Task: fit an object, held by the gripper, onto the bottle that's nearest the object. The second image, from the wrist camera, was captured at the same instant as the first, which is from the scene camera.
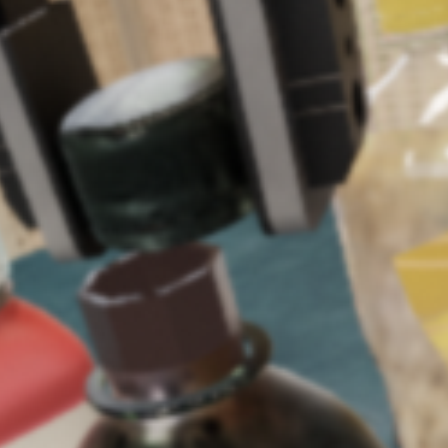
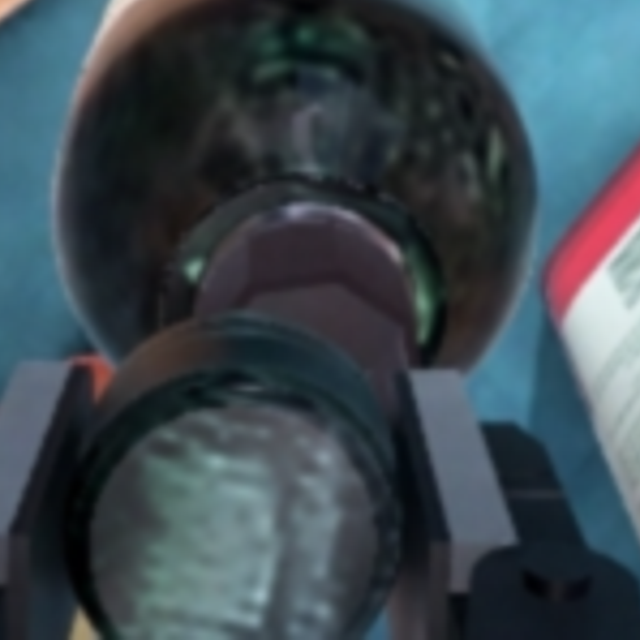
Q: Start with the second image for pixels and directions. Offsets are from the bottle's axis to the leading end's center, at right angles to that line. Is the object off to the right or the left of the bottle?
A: It's off to the left.

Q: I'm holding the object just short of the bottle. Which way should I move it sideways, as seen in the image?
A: Right.

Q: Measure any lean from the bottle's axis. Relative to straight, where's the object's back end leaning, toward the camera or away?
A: It's leaning toward the camera.

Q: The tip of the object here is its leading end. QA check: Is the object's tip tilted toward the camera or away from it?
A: The tip is tilted 7.0° away from the camera.

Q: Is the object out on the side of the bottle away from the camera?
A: Yes

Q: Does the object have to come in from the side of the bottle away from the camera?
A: Yes
